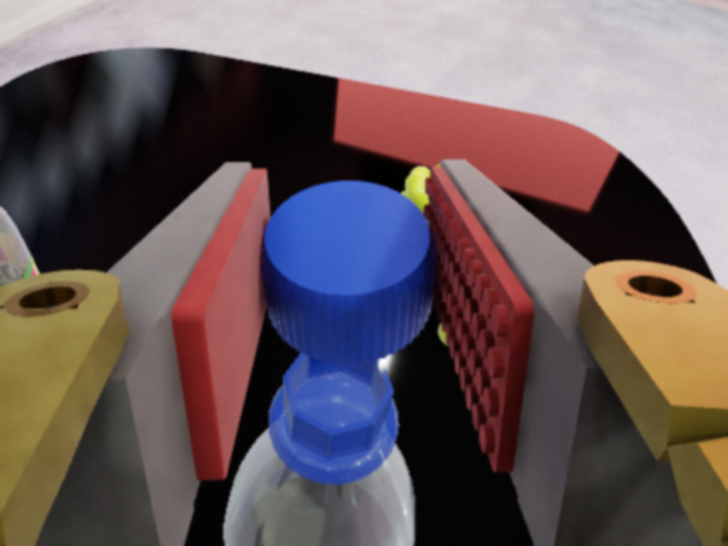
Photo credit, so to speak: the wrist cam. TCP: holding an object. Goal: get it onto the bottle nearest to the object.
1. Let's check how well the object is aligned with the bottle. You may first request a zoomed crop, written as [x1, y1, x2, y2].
[200, 170, 550, 520]
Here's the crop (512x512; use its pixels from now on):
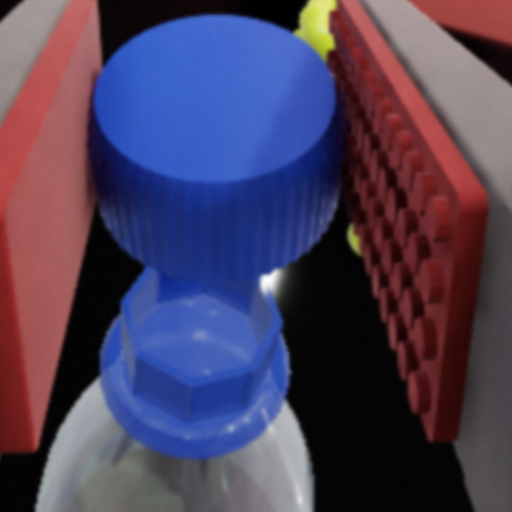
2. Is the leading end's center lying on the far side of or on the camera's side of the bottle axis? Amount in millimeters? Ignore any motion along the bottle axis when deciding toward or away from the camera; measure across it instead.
camera's side, 0.2 mm
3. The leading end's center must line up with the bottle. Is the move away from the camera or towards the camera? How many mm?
away, 0.2 mm
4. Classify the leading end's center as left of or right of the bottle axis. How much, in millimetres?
left, 0.1 mm
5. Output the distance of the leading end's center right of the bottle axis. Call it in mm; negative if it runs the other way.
-0.1
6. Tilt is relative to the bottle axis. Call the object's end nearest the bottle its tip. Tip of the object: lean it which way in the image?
Left
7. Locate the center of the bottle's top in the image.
[202, 311]
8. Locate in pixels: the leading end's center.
[218, 182]
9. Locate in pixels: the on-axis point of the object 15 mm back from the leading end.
[215, 97]
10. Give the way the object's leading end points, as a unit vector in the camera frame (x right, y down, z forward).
[0.00, 0.68, 0.74]
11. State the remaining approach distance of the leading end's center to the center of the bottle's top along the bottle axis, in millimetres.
31.2 mm
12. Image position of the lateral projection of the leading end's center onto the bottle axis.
[218, 181]
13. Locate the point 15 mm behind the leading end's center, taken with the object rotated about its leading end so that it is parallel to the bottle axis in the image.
[228, 97]
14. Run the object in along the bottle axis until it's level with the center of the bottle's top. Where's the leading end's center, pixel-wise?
[201, 312]
